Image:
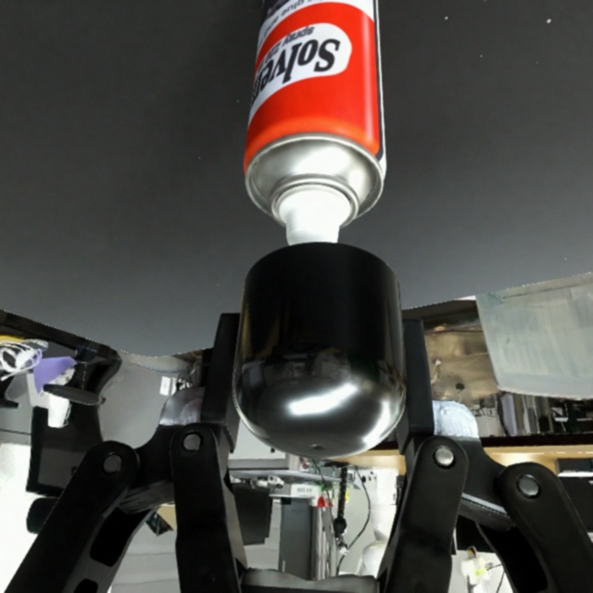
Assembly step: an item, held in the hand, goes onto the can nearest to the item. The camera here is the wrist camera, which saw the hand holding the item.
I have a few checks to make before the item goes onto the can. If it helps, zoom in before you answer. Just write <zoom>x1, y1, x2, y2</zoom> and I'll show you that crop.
<zoom>90, 200, 420, 530</zoom>
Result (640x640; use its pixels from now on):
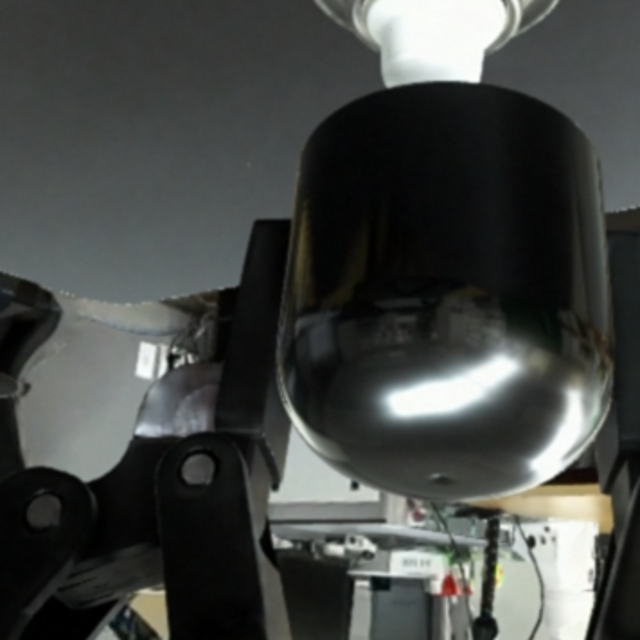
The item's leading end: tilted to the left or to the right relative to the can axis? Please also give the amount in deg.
0°
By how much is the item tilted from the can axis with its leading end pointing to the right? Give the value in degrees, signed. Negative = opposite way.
0
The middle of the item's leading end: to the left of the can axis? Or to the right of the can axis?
Right
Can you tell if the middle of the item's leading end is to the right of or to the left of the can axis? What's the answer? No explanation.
Right
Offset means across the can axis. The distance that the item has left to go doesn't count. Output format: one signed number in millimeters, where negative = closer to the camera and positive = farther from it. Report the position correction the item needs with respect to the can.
-7.4
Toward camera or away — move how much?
7.4 mm toward the camera.
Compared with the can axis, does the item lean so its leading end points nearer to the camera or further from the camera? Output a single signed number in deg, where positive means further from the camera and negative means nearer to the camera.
12
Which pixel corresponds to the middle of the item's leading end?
(447, 183)
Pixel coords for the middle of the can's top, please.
(430, 81)
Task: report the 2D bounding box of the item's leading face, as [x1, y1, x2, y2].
[298, 79, 600, 263]
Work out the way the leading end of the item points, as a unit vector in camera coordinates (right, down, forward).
[0.05, -0.80, 0.60]
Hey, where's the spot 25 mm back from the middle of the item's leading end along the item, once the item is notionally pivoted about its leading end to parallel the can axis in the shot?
(444, 320)
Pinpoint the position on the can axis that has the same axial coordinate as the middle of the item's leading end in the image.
(427, 164)
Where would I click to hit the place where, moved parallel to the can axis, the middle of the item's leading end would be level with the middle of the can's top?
(449, 103)
